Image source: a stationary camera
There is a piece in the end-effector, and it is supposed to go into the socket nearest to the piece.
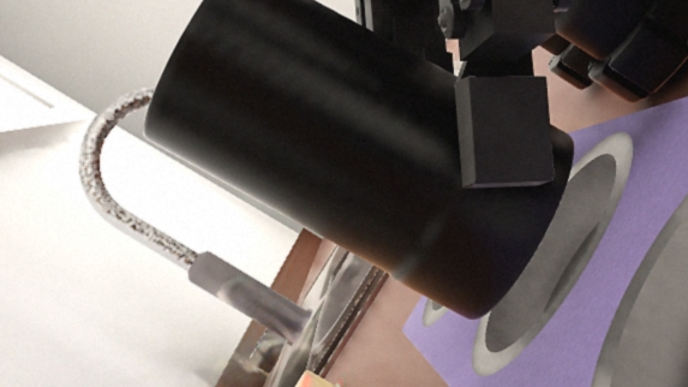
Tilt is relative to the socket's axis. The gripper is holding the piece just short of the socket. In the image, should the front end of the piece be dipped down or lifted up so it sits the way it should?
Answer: down
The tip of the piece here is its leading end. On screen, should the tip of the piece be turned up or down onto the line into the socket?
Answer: down
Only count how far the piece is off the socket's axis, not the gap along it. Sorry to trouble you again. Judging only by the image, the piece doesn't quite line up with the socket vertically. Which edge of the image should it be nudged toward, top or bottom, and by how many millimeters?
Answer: Bottom, 1.1 mm
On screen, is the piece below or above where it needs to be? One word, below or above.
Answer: above
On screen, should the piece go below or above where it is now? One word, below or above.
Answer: below
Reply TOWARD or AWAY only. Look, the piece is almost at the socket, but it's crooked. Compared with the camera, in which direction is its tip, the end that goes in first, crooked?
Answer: AWAY
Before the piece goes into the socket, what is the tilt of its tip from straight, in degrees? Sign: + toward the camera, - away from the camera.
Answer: -2°
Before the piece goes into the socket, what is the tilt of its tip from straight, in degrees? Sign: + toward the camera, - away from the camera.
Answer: -2°
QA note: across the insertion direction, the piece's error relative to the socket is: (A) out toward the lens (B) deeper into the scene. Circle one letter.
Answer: B
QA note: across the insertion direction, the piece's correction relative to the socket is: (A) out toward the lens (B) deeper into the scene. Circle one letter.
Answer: A
